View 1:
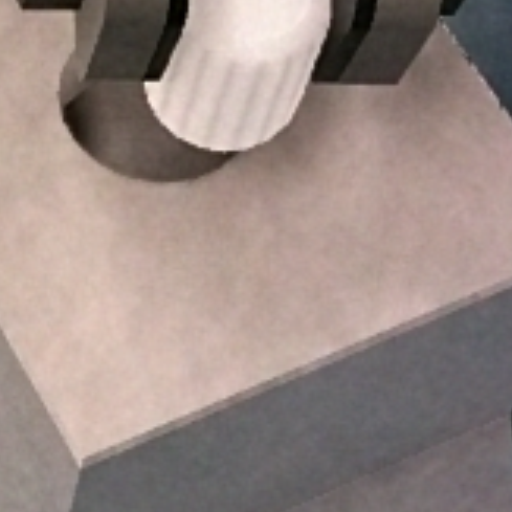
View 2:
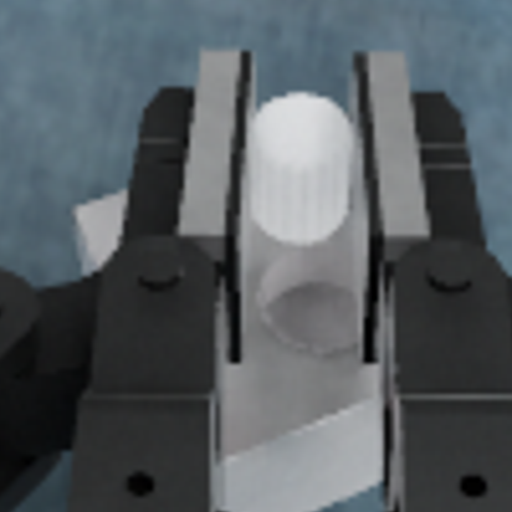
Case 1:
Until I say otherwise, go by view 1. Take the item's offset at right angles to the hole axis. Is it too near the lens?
Yes
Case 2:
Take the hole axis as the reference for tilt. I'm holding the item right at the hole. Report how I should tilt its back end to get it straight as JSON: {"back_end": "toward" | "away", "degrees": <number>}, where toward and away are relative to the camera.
{"back_end": "away", "degrees": 4.6}
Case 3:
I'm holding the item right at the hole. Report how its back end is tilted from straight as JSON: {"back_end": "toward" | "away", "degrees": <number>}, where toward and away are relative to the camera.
{"back_end": "toward", "degrees": 4.6}
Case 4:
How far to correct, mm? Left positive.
5.1 mm
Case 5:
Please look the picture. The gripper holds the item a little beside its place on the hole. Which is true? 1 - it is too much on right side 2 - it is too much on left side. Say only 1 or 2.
1
